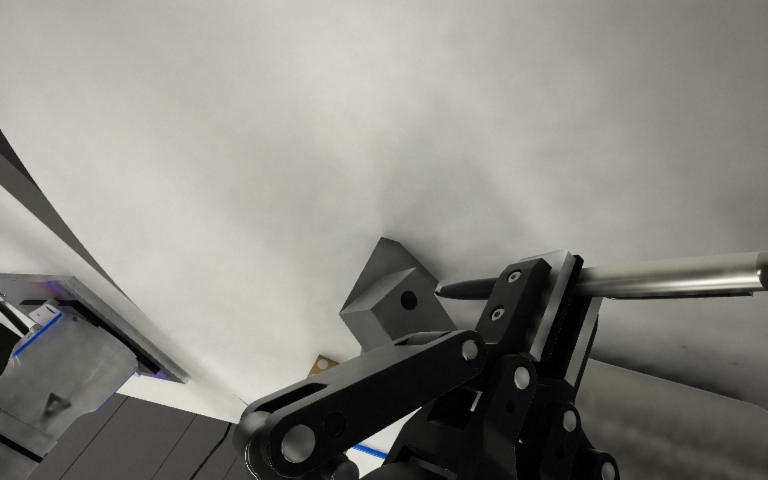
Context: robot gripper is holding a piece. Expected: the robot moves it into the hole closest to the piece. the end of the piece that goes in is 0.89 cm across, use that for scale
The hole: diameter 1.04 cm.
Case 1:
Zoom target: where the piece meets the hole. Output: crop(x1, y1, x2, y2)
crop(370, 220, 480, 330)
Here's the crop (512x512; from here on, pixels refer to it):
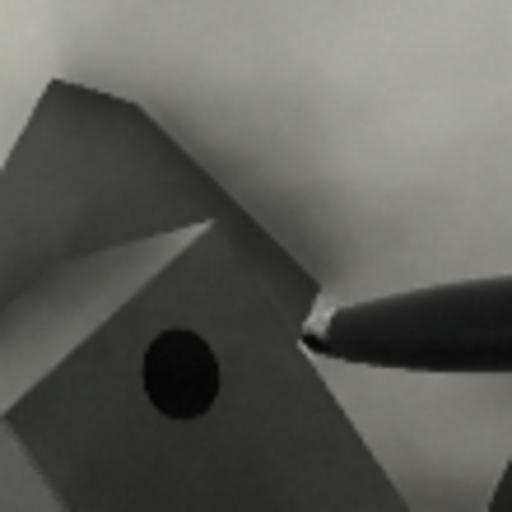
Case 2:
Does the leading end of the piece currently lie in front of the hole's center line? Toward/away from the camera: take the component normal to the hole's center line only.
No
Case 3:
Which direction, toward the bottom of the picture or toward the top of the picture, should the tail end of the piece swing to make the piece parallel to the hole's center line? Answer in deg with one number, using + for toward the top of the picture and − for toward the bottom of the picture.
4
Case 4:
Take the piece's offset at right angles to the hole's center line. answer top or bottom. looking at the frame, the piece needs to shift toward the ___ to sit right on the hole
bottom
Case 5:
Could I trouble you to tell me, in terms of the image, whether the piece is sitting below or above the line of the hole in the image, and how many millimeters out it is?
Above, 1.7 mm
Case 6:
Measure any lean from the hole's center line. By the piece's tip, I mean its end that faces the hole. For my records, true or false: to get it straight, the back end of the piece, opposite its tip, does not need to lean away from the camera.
False
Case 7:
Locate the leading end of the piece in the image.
[312, 336]
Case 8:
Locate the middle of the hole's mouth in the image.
[181, 374]
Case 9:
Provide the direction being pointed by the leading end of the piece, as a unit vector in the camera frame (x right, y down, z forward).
[-0.46, 0.14, 0.87]
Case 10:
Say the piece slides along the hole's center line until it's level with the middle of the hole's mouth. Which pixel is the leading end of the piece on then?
[190, 357]
